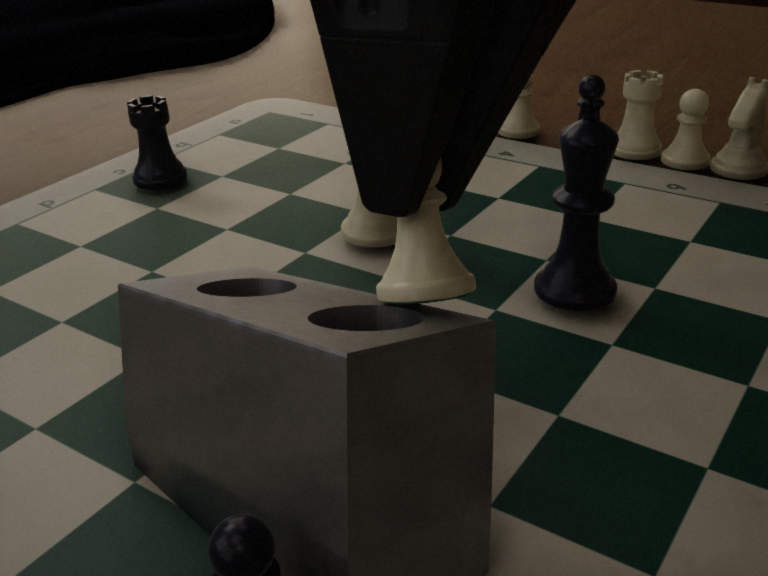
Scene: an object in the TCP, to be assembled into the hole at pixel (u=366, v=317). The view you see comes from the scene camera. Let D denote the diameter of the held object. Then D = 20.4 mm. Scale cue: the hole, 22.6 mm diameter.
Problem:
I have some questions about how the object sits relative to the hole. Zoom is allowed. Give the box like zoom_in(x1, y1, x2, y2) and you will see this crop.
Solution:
zoom_in(240, 100, 640, 500)
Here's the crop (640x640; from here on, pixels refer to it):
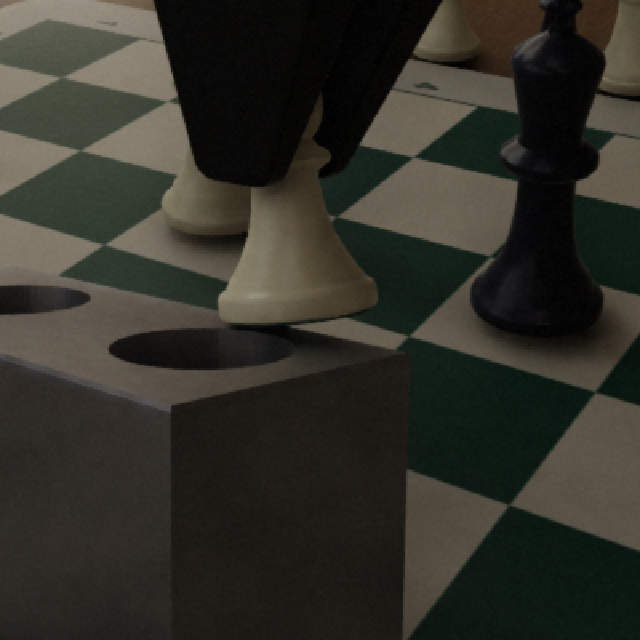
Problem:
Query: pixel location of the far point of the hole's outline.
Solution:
(205, 328)
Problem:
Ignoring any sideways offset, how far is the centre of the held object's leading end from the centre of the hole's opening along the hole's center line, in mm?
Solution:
1.7 mm
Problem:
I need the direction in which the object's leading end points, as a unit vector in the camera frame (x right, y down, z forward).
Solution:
[0.11, 0.99, 0.11]
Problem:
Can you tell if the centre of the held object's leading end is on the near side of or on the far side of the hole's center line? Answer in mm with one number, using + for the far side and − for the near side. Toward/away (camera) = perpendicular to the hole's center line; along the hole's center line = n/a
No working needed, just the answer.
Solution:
+11.8
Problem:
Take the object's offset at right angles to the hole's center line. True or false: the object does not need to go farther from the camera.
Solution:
True
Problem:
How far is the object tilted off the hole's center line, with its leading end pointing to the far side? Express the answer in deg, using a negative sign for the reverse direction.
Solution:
-4
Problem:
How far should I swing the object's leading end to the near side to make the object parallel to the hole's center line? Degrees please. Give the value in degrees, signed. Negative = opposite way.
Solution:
-4
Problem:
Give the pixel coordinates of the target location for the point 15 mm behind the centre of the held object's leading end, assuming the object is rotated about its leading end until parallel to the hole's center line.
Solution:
(300, 199)
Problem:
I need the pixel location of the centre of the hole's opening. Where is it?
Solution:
(202, 347)
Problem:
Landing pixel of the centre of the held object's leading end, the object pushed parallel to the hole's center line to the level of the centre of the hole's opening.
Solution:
(299, 327)
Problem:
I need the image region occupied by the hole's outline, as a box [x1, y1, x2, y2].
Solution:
[108, 328, 295, 369]
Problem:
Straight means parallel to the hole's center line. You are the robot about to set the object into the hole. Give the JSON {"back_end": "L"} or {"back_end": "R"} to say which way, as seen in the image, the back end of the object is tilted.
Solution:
{"back_end": "L"}
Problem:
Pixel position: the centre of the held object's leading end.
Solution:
(299, 315)
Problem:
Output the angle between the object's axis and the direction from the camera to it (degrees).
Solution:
83 deg
